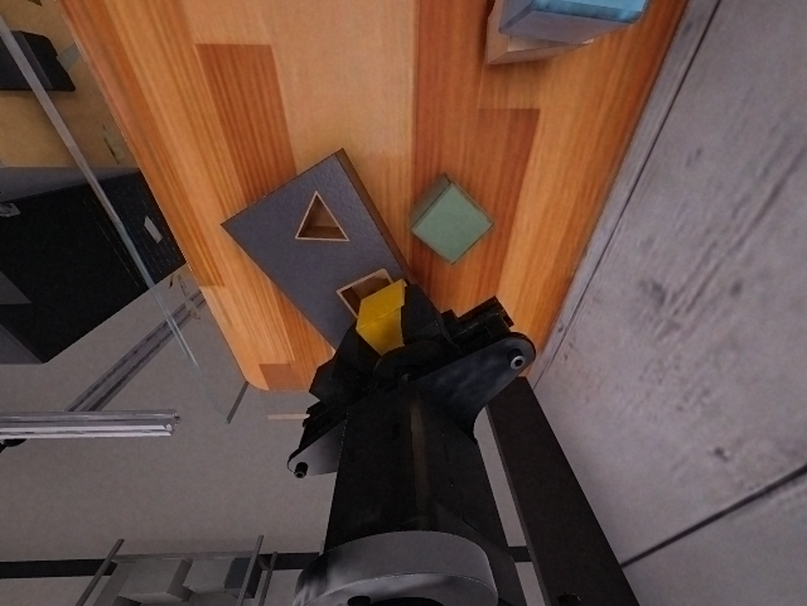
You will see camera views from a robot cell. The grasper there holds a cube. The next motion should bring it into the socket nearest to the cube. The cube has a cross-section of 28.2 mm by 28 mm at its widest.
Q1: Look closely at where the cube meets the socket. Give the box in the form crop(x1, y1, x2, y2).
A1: crop(290, 190, 470, 370)
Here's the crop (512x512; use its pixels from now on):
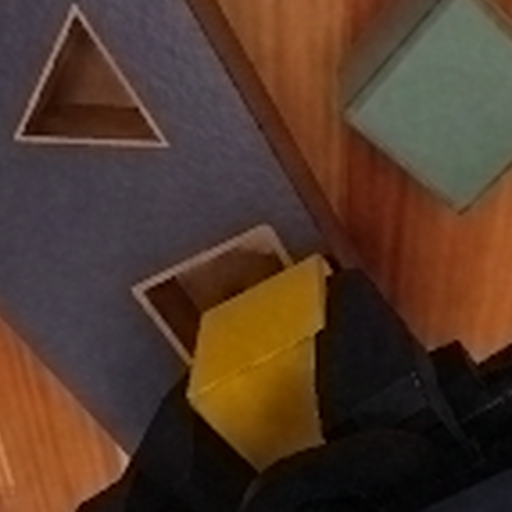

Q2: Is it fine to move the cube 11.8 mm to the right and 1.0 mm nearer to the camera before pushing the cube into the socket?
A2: No. That move goes the wrong way. Tilt the cube's back end 5° further from the camera, pivoting on its leading end. Twist it 2° clockwise, as seen from its back end. Shift the cube 11.8 mm to the left and 1.0 mm nearer to the camera. Then push it straight in.

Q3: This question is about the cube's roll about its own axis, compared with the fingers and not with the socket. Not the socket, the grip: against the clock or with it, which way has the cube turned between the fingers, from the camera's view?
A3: with

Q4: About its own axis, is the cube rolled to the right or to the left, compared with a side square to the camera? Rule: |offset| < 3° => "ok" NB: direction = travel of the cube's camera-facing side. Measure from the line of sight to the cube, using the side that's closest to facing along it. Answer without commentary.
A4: Left
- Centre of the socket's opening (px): x=237, y=315
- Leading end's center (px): x=293, y=334
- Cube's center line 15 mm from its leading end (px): x=294, y=374
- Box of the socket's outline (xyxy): [140, 233, 330, 387]
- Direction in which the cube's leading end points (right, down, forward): [-0.05, -0.50, 0.87]
